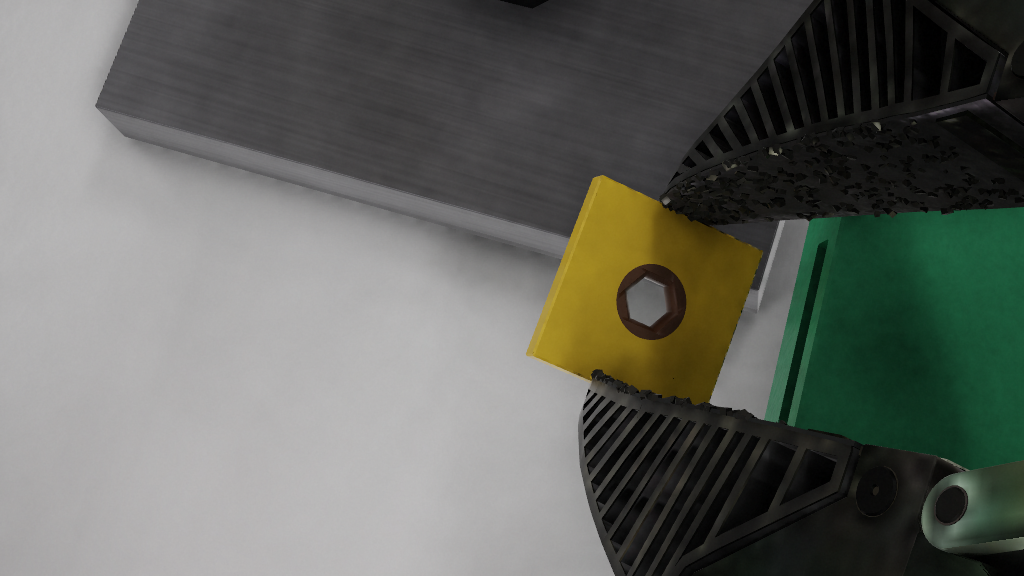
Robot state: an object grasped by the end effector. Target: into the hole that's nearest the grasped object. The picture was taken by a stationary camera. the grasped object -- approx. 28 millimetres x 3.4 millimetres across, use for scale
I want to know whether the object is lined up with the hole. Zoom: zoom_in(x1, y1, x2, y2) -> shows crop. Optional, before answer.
zoom_in(510, 160, 920, 570)
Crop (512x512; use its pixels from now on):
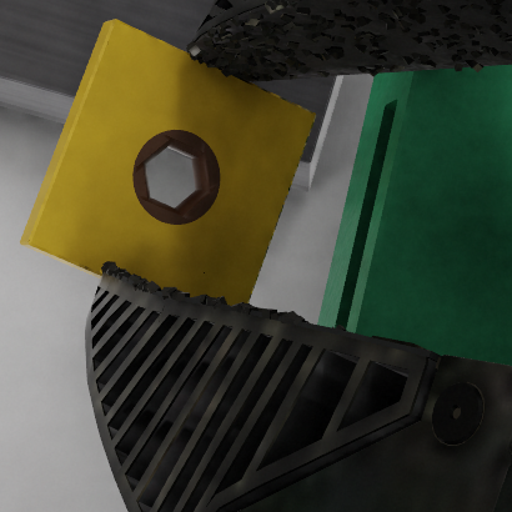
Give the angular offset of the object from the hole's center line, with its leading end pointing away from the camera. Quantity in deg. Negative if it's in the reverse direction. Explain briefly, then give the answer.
If it were straight, the object would be seen about 74° from end-on
It's seen about 66° from end-on
Its tail end leans 74 - 66 = 8° toward the camera, so its leading end points away from the camera
Final answer: +8
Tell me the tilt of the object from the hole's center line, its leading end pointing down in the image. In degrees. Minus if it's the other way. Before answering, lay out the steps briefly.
Leading end at (272, 223)
20 mm back along its center line: (126, 157)
If it were straight, that would be at (113, 173)
The difference has a component of 19.2 px up in the image
At about 8.61 px/mm, that's 19.2 / 8.61 = 2.2 mm
Its tail end leans asin(2.2 / 20) = 6° that way, so its leading end points down in the image
Final answer: +6
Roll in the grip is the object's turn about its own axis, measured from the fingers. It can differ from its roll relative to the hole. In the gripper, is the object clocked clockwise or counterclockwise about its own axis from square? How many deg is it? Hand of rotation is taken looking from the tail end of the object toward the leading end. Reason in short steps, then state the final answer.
Across its leading end, its midline runs from (232, 333) to (311, 114)
Square in the fingers, that would run from (233, 333) to (310, 114)
So it's rolled about 1° clockwise
Final answer: clockwise, 1 degree
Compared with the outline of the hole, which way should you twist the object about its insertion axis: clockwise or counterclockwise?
Twist it counterclockwise.
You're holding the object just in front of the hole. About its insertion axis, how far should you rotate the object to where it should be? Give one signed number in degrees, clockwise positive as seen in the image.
-6°
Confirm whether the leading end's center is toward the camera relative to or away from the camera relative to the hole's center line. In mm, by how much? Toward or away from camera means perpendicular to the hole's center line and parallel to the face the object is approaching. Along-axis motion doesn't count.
away, 5.5 mm
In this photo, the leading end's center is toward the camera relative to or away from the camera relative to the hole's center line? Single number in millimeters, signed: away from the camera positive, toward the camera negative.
+5.5
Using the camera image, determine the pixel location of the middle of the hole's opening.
(365, 216)
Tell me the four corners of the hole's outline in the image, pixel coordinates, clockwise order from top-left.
(385, 105), (398, 97), (345, 332), (332, 336)
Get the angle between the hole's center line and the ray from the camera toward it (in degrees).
72 degrees
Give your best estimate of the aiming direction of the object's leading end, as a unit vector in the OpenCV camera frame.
[0.88, 0.39, 0.28]
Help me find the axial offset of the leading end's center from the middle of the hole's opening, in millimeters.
8.8 mm
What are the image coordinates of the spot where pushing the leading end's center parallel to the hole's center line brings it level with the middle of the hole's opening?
(341, 244)
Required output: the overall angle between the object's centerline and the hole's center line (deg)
10 degrees
